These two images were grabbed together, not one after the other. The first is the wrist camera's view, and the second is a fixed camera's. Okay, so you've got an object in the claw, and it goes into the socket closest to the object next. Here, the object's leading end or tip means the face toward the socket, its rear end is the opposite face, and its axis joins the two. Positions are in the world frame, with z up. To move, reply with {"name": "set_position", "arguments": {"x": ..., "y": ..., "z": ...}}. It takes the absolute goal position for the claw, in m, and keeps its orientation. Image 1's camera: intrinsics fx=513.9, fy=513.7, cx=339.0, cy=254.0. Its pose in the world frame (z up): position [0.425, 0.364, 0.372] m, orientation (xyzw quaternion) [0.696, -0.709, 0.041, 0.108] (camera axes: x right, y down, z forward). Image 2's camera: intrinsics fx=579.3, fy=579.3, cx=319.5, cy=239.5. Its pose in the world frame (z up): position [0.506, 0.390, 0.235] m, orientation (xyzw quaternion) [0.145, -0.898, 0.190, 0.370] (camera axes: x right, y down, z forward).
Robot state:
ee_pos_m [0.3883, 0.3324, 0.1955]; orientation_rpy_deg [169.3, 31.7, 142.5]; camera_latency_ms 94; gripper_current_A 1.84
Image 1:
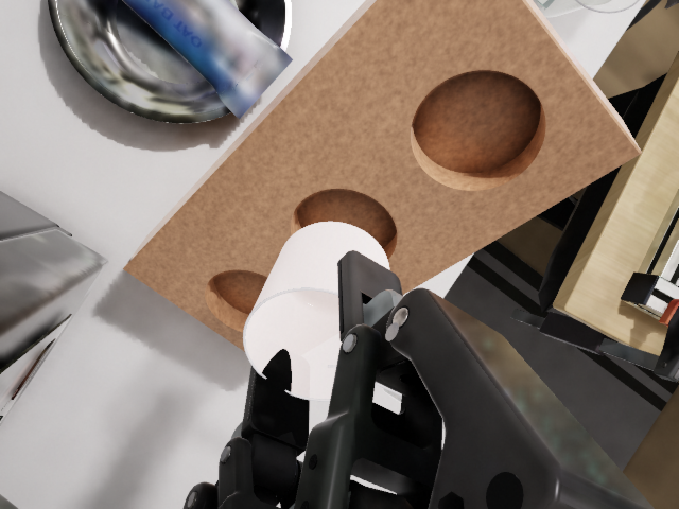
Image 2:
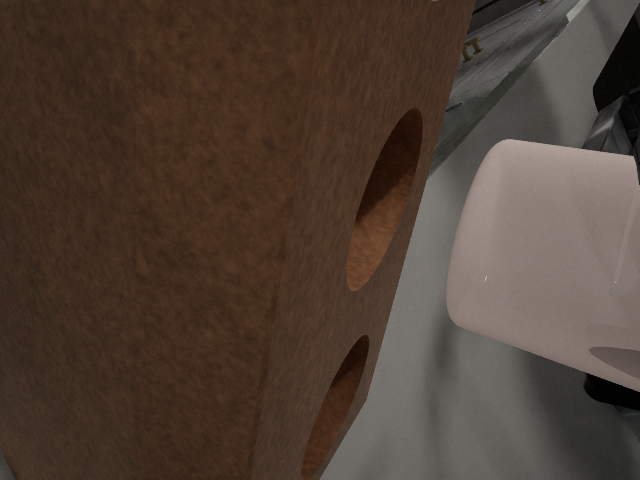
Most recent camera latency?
94 ms
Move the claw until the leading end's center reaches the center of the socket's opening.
{"name": "set_position", "arguments": {"x": 0.4003, "y": 0.3251, "z": 0.1786}}
